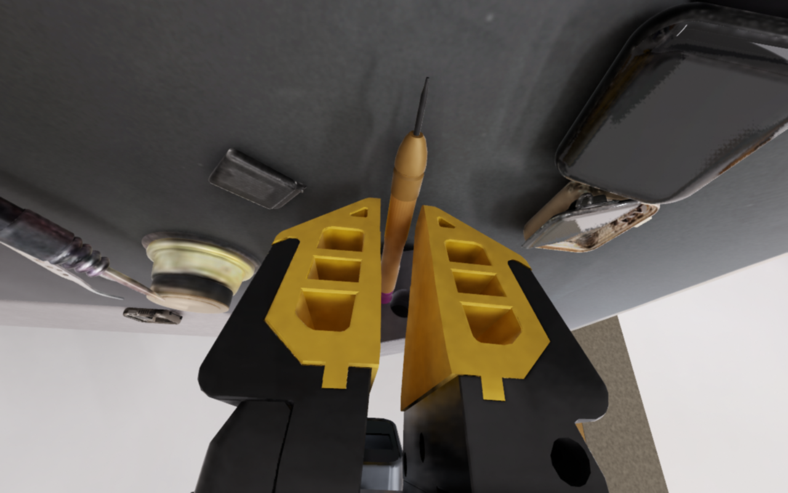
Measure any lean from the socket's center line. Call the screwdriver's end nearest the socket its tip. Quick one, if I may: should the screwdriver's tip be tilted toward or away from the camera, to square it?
Away
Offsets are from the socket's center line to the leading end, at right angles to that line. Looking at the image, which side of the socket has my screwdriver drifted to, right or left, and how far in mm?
Left, 10.0 mm
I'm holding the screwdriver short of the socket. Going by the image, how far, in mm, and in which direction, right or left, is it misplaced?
10.0 mm, left
